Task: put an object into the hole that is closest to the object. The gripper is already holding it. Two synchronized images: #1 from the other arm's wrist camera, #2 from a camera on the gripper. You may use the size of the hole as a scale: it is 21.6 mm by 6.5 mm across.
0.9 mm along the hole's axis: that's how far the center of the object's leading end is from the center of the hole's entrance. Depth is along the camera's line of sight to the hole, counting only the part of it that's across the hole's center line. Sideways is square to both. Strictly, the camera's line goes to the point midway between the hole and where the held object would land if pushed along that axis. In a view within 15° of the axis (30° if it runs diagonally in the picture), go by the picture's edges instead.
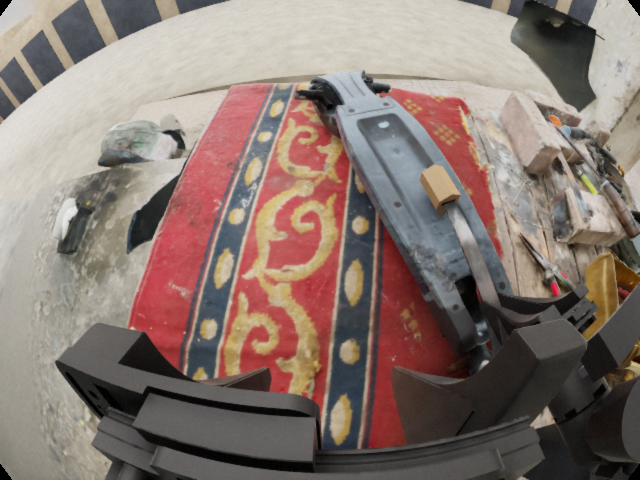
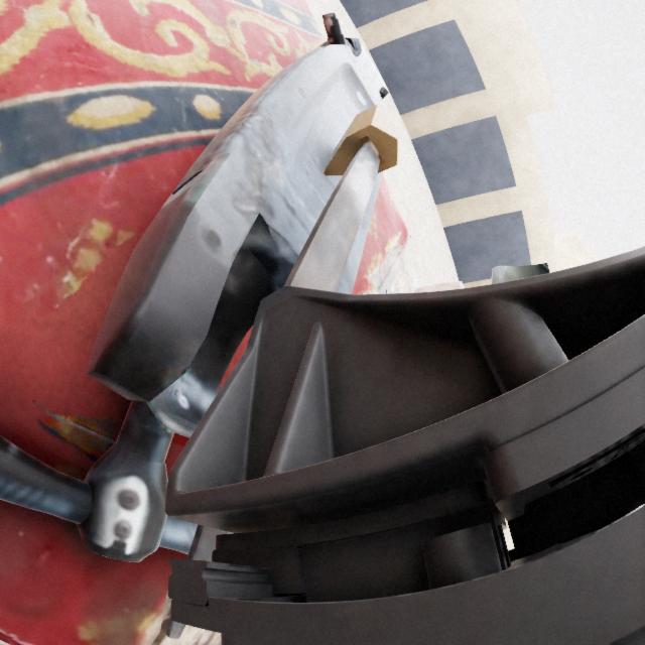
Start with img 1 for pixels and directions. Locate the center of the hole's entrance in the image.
(448, 202)
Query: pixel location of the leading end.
(449, 202)
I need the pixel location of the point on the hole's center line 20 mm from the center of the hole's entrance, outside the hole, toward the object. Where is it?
(456, 215)
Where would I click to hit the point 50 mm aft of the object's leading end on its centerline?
(466, 239)
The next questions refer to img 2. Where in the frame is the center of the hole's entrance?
(372, 151)
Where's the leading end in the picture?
(372, 151)
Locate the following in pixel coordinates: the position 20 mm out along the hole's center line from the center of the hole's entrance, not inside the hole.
(368, 164)
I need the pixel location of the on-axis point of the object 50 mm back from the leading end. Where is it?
(352, 194)
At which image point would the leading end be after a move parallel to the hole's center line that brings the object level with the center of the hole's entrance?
(372, 151)
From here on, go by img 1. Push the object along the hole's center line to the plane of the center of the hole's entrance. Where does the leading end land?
(448, 202)
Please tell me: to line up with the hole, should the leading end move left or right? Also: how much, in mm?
Left, 0.5 mm
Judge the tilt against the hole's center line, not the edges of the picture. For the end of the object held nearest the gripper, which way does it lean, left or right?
left
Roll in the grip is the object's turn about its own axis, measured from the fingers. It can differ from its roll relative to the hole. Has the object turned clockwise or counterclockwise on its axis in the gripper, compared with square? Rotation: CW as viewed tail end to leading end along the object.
Counterclockwise
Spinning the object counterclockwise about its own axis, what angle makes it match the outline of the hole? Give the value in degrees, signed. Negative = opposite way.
0
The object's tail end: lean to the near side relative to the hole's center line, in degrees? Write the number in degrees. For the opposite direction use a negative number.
-5
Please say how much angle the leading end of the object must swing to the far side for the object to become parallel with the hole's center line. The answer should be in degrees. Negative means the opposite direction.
+5
